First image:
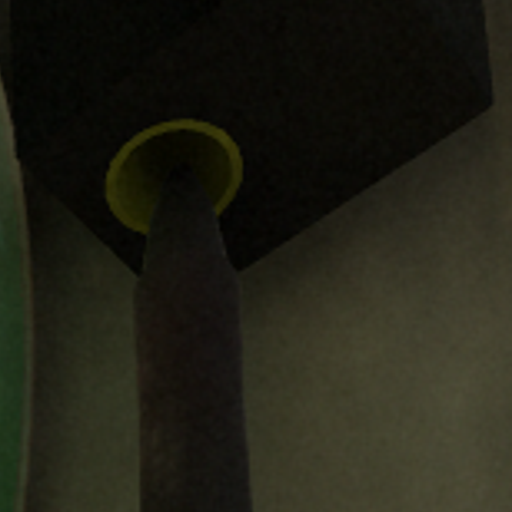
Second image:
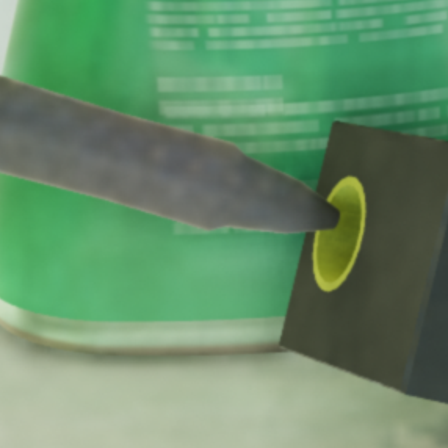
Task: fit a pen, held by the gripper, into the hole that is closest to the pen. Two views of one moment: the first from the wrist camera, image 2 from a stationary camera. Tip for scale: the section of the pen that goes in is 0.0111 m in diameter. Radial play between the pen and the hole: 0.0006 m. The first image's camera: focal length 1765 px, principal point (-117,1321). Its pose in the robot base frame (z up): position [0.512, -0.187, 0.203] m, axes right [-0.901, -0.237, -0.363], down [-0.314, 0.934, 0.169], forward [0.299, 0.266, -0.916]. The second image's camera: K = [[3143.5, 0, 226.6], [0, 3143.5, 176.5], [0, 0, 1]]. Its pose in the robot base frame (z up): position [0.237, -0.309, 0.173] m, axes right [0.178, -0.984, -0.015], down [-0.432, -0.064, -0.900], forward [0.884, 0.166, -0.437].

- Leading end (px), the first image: (180,173)
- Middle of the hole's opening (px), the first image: (173,179)
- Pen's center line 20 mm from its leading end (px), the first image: (187,327)
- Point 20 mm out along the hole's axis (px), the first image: (182,337)
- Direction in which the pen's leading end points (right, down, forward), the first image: [0.01, -0.97, 0.26]
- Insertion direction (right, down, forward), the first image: [-0.01, -0.97, 0.23]
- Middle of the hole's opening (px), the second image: (338,233)
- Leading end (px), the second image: (335,219)
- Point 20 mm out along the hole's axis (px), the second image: (190,198)
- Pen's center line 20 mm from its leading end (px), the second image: (188,177)
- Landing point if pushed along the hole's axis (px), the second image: (347,222)
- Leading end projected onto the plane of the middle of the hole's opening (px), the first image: (179,159)

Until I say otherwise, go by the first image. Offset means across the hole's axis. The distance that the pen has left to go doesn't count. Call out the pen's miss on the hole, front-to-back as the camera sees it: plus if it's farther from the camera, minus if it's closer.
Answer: -2.4 mm

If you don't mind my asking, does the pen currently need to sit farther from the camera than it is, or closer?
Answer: farther

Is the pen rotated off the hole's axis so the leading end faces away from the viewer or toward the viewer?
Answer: Away

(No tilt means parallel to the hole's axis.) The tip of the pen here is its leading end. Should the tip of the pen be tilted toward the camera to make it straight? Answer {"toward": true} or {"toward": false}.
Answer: {"toward": true}

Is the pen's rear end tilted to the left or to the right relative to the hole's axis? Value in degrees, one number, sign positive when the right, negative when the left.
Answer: -1
